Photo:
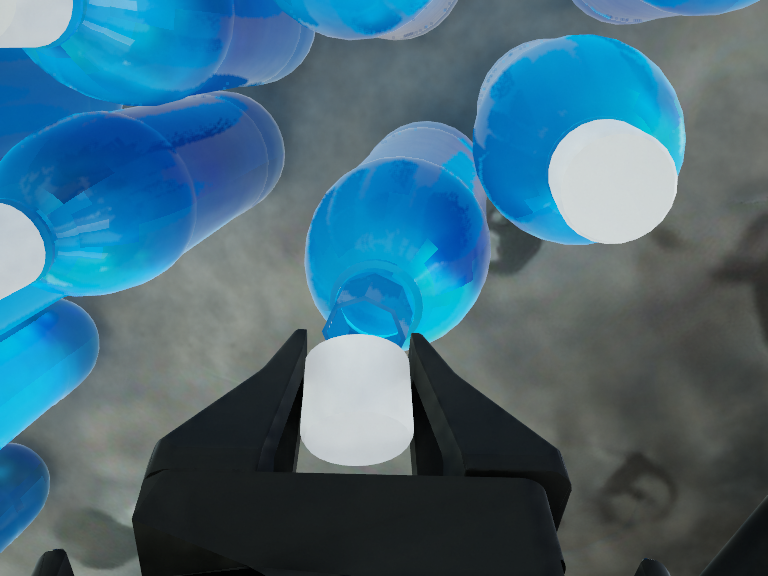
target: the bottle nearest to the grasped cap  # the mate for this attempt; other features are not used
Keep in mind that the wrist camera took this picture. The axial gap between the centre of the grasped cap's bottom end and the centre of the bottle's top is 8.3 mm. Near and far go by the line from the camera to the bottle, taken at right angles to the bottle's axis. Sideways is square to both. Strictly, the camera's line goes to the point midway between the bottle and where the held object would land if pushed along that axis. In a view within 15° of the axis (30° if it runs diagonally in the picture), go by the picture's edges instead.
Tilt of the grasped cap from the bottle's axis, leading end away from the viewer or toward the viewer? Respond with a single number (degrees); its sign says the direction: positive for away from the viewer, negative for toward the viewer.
-23

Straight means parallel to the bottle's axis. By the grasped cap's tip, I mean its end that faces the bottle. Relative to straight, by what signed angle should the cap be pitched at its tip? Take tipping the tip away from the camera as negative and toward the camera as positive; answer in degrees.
-23°

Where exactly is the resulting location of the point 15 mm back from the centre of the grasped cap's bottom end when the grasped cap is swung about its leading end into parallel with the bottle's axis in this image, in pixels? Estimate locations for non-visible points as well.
[347, 392]

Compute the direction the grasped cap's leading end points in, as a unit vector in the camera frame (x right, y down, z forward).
[-0.03, -0.73, 0.68]

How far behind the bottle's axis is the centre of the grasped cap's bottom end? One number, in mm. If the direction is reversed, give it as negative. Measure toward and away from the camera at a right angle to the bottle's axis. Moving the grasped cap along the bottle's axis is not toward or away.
6.3

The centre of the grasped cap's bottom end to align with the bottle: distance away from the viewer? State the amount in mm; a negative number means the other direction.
-6.3

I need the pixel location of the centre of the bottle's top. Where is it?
[363, 335]

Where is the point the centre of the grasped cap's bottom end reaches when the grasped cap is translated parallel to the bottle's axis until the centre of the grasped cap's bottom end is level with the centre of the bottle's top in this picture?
[361, 354]

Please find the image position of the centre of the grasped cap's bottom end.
[356, 367]

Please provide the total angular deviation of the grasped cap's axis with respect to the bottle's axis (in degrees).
29
